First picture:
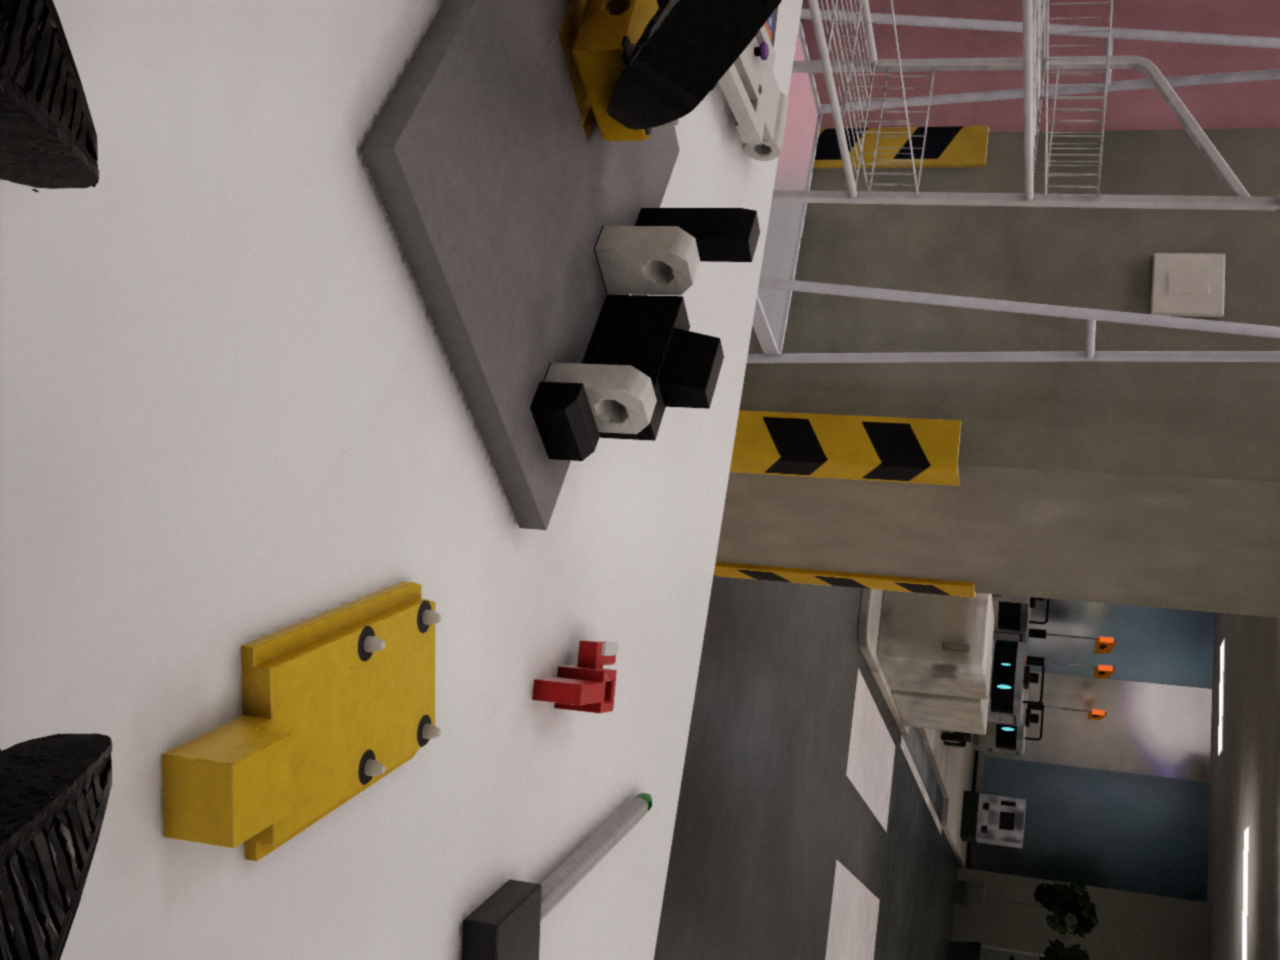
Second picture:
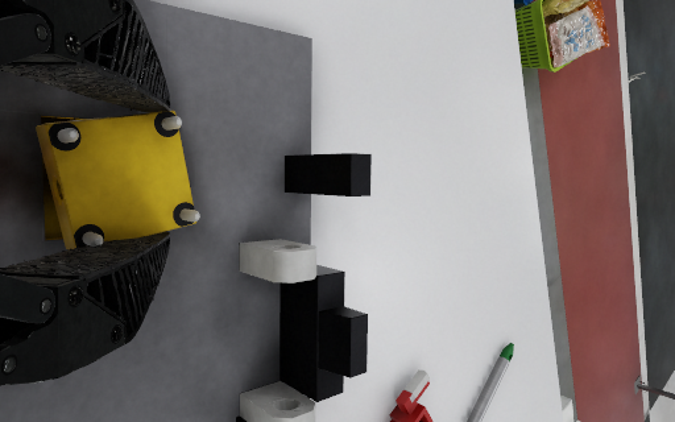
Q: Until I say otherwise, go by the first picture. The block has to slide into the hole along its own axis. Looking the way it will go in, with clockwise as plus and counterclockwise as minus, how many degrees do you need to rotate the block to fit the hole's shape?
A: +11°

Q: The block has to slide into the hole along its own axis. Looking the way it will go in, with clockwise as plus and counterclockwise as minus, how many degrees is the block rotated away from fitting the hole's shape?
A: -11°

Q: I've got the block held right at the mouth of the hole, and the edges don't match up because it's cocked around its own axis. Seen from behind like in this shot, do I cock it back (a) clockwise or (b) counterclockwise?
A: a

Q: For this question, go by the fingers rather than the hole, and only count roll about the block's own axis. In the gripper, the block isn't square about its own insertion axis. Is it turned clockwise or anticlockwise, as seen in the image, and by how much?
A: anticlockwise, 12°

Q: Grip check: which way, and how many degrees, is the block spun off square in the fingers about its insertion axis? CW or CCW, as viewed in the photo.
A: CCW 12°
